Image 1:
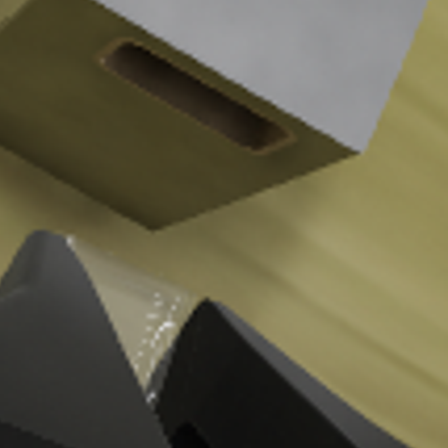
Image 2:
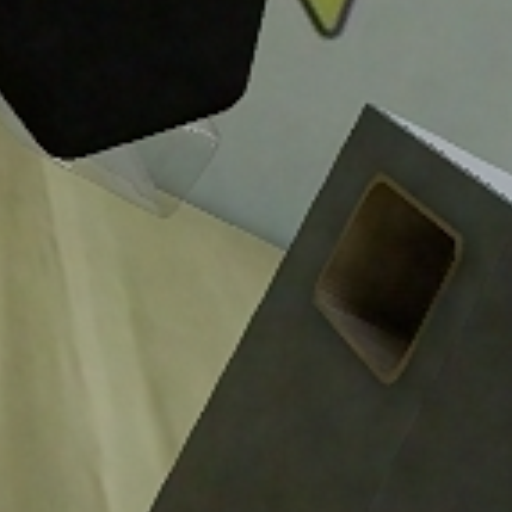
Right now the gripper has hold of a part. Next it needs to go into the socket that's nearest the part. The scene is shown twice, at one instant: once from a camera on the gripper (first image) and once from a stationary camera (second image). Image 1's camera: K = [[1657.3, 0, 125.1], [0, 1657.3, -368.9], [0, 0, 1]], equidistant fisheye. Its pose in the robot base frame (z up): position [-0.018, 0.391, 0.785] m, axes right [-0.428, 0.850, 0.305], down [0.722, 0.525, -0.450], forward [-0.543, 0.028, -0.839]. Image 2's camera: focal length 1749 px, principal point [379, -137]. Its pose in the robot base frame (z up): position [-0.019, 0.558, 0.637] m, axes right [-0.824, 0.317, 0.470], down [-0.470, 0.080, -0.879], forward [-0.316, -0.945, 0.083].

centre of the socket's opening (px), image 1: [193, 98]
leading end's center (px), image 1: [116, 266]
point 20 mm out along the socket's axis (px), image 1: [113, 259]
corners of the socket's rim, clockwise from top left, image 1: [97, 62], [129, 39], [294, 134], [253, 152]
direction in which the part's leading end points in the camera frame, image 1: [0.31, -0.75, 0.58]
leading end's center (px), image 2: [170, 138]
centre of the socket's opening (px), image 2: [383, 271]
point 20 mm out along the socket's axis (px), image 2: [168, 167]
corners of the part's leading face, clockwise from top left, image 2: [173, 57], [226, 141], [166, 228], [120, 135]
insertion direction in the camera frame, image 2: [0.82, 0.47, 0.32]
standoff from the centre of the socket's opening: 21.0 mm
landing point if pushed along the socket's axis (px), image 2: [396, 248]
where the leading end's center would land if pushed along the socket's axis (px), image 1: [201, 94]
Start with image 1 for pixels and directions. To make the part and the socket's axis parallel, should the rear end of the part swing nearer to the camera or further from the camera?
further
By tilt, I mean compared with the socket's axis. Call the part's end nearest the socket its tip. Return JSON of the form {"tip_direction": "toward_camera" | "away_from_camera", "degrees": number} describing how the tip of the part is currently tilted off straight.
{"tip_direction": "away_from_camera", "degrees": 1.7}
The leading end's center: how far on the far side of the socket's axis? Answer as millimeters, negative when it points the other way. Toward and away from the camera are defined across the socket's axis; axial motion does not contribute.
-2.0
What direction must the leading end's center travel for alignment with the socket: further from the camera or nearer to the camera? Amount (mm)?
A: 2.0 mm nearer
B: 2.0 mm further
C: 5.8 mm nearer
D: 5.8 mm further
B
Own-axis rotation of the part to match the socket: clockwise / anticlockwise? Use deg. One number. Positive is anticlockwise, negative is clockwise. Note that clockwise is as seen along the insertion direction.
+7.8
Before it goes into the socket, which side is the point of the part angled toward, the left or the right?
It's angled toward the left.
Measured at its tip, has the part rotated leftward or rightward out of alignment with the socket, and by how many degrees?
Leftward, 7.5°
